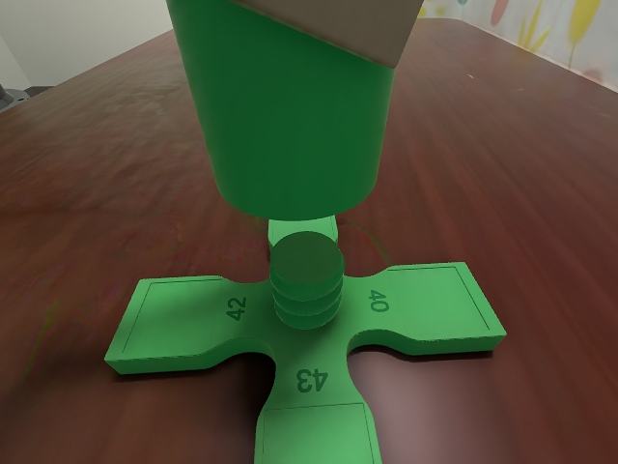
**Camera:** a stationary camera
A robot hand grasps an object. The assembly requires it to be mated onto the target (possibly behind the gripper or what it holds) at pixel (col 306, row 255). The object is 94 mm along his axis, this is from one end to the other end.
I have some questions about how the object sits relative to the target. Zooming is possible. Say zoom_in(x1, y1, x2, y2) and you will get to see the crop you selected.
zoom_in(140, 0, 500, 360)
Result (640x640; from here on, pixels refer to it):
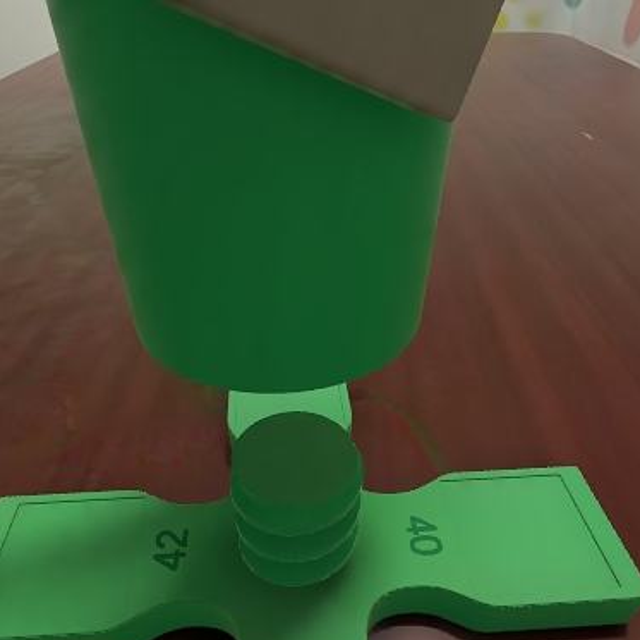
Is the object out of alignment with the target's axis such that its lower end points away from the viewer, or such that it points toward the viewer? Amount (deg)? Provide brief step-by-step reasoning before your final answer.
If it were straight, the object would be seen about 59° from end-on
It's seen about 59° from end-on
Its upper end leans 59 - 59 = 0°
Final answer: 0°
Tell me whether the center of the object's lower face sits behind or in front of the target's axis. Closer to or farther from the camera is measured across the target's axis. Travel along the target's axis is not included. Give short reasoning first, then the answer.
Lower end at (278, 301), target at (295, 454)
Gap along the axis ≈ 24.5 mm
Pushed straight on, it lands at (284, 418)
Its miss has a component of 35.5 px away from the viewer
Scale that way ≈ 4.09 px/mm
Offset = 35.5 / 4.09 = 8.7 mm
Final answer: behind
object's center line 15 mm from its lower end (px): (273, 199)
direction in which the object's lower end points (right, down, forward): [0.01, 0.73, 0.68]
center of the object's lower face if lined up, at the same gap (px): (292, 334)
